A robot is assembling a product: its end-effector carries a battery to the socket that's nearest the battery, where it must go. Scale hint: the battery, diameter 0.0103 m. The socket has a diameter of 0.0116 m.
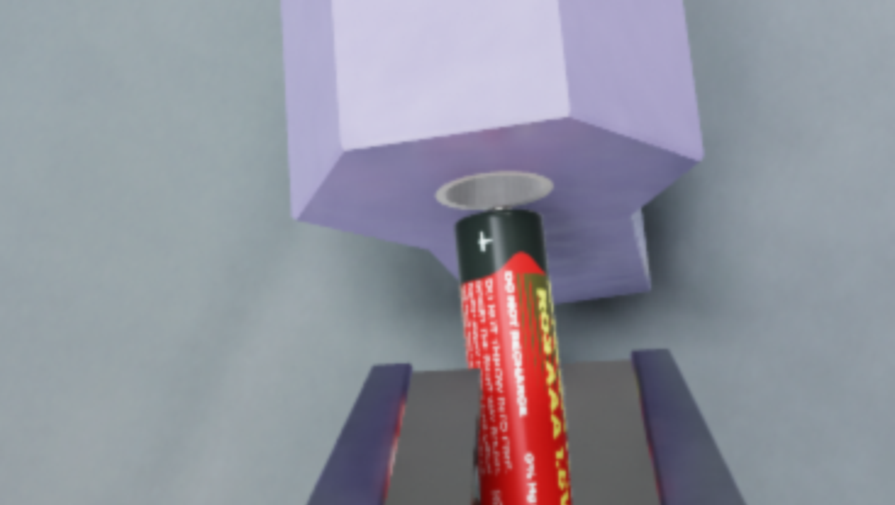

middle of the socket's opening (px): [494, 191]
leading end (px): [497, 210]
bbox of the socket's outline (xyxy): [444, 174, 543, 207]
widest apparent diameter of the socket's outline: 99 px
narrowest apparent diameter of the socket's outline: 31 px
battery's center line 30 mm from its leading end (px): [524, 473]
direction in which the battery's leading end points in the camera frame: [-0.10, -0.97, 0.24]
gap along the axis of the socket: 2.4 mm
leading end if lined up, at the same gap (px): [496, 211]
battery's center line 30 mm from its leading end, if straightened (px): [521, 471]
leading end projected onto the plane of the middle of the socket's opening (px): [495, 190]

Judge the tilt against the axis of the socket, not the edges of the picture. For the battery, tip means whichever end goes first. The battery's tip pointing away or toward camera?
toward

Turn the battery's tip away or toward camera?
away

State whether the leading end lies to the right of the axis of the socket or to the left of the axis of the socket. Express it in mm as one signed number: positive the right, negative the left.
0.1

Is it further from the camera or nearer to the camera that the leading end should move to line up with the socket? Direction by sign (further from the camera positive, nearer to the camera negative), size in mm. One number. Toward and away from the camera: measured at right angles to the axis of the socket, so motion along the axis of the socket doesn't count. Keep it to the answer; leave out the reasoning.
0.4

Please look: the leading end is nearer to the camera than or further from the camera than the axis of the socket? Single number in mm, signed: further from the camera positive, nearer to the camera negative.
-0.4
